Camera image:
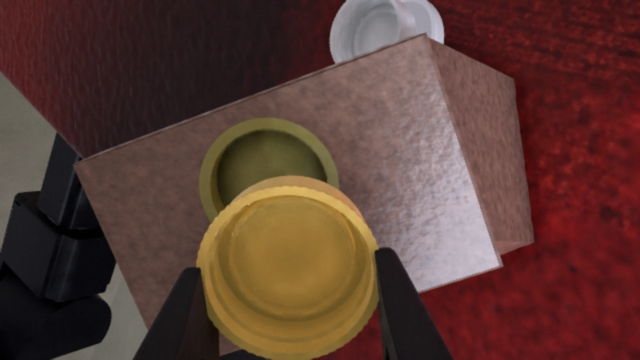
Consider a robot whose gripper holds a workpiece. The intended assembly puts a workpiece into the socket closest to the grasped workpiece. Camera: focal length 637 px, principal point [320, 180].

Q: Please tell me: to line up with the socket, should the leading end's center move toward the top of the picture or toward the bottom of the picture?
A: down

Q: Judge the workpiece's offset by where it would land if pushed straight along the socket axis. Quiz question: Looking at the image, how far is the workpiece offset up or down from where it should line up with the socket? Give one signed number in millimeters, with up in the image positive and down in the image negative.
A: +1 mm

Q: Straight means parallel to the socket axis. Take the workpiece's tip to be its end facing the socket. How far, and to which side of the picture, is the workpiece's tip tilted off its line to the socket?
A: 4° to the left

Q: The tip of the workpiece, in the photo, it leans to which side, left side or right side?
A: left

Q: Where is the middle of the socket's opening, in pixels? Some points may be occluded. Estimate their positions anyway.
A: [268, 188]

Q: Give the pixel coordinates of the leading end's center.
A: [292, 250]

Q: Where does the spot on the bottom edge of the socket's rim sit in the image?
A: [269, 244]

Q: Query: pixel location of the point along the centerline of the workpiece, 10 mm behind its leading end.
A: [290, 270]

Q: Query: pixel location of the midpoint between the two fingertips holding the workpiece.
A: [291, 276]

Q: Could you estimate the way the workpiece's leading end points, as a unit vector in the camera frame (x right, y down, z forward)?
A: [0.01, -0.24, 0.97]

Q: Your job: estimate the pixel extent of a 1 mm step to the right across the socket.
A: 3.6

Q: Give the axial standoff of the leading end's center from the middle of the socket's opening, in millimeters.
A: 53

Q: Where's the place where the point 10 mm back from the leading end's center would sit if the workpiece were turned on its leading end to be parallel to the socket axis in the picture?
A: [286, 269]

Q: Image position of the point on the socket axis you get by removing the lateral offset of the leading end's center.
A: [227, 252]

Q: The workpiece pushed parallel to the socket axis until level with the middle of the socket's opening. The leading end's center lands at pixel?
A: [314, 186]
